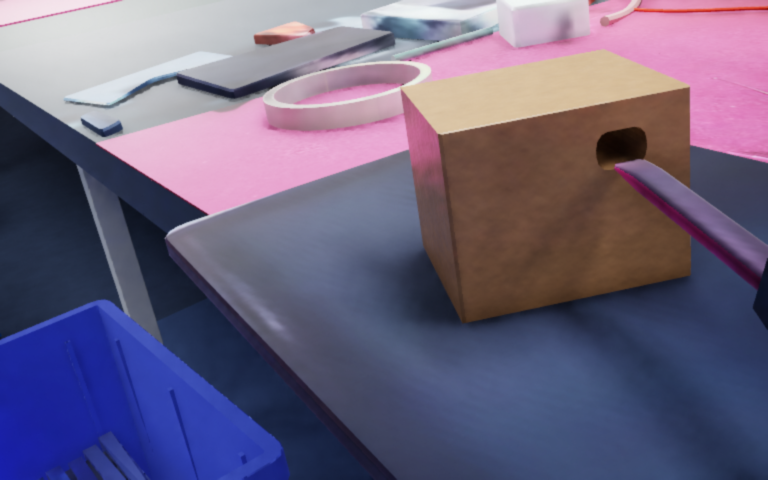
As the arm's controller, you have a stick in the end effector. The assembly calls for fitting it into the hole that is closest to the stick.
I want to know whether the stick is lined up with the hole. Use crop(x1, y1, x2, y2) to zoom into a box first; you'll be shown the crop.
crop(550, 70, 690, 210)
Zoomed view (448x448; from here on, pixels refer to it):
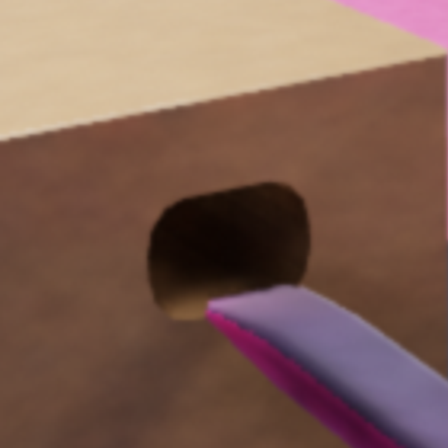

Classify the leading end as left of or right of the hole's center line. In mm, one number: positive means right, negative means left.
-0.6

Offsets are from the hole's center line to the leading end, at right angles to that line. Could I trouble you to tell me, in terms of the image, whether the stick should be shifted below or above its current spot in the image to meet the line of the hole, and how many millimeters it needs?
Above, 1.9 mm

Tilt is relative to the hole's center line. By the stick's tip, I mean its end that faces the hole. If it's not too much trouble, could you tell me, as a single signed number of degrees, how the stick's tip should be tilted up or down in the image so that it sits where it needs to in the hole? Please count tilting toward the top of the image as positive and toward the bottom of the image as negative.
-2°

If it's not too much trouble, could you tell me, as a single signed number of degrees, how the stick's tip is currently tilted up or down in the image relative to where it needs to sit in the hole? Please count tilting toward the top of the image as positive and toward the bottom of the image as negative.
+2°

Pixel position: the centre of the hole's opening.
(229, 251)

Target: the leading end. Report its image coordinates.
(248, 297)

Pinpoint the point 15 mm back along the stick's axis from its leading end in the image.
(344, 371)

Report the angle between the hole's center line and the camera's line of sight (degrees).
29

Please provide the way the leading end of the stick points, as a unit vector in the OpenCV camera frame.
[-0.15, -0.40, 0.90]

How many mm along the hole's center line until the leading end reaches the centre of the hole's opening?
5.1 mm

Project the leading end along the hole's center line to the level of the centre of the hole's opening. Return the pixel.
(218, 277)
